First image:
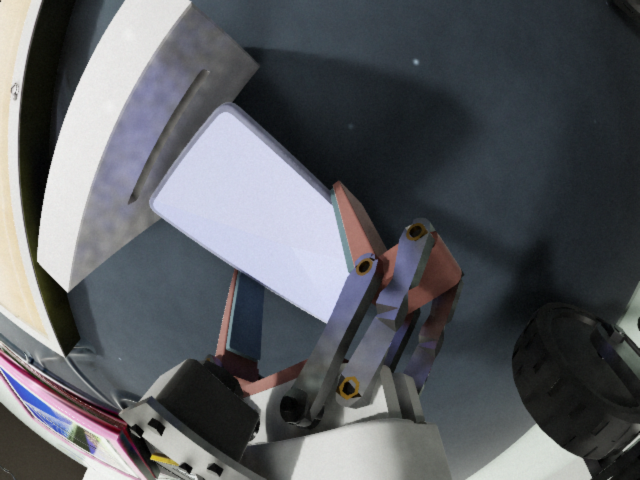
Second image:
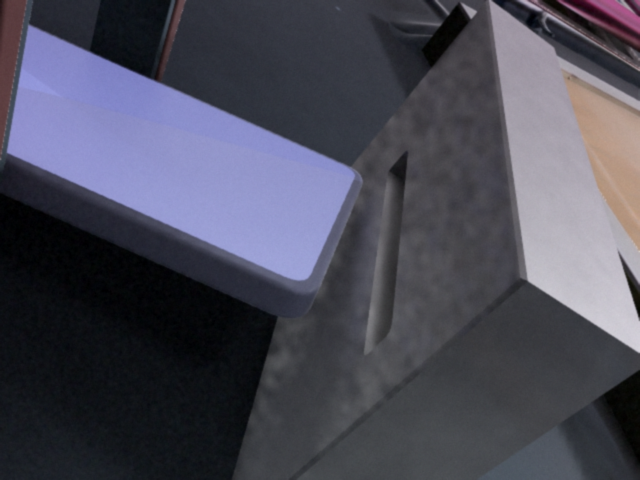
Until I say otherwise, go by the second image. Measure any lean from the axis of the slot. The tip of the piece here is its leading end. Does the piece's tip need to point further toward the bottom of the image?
Yes
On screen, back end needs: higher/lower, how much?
Higher, 8°
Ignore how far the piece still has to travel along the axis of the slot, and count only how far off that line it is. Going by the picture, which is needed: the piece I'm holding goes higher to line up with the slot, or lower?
higher
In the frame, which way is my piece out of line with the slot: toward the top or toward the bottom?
bottom
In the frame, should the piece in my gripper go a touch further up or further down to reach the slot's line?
up
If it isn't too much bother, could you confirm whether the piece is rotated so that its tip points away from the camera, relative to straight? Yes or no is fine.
No
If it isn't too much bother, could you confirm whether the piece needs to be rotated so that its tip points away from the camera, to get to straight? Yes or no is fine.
Yes
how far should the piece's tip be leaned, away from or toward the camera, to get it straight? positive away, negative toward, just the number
+13°
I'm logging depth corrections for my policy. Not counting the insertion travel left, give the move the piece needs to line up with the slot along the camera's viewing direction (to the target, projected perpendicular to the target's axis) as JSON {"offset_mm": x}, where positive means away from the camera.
{"offset_mm": -9}
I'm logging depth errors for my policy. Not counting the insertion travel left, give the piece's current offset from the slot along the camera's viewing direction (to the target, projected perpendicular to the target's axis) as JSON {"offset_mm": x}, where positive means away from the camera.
{"offset_mm": 9}
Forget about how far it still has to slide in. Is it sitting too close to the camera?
No
